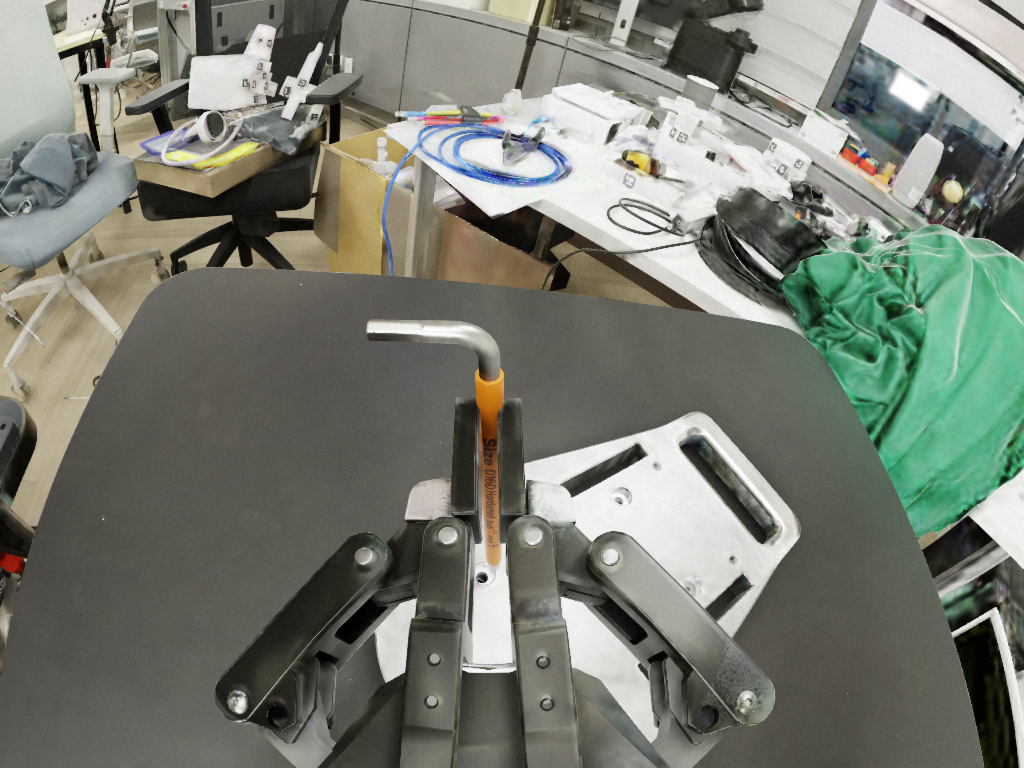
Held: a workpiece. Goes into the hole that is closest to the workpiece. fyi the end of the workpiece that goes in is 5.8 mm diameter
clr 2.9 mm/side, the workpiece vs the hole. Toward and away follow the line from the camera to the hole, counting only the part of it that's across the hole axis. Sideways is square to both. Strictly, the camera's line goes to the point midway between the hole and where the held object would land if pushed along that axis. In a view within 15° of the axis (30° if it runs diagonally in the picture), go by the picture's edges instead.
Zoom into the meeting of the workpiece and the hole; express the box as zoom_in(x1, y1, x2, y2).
zoom_in(440, 510, 540, 610)
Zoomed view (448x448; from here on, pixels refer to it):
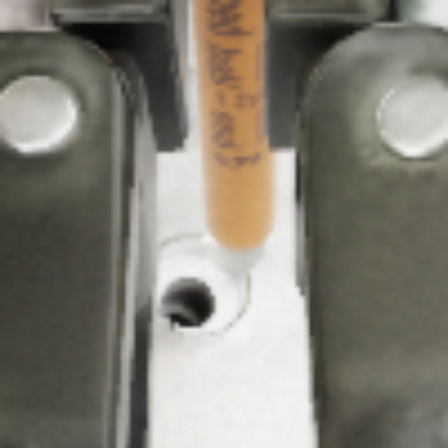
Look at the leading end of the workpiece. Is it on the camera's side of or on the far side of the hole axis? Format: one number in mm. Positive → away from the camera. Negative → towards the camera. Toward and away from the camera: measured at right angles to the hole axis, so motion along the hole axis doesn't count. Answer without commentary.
+2
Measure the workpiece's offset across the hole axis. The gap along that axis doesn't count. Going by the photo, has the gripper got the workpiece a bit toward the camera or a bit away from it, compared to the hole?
A bit away from the camera, 2 mm.
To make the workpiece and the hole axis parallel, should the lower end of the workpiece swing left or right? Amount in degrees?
Left, 10 degrees
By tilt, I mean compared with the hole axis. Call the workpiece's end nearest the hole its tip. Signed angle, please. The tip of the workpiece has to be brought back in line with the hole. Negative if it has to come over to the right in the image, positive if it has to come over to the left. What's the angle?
10°
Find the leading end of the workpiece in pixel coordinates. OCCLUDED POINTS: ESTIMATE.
(241, 255)
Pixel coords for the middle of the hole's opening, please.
(196, 284)
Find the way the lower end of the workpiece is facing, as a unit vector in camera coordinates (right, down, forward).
[-0.02, 0.67, 0.74]
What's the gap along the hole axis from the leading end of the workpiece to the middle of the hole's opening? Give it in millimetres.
9 mm
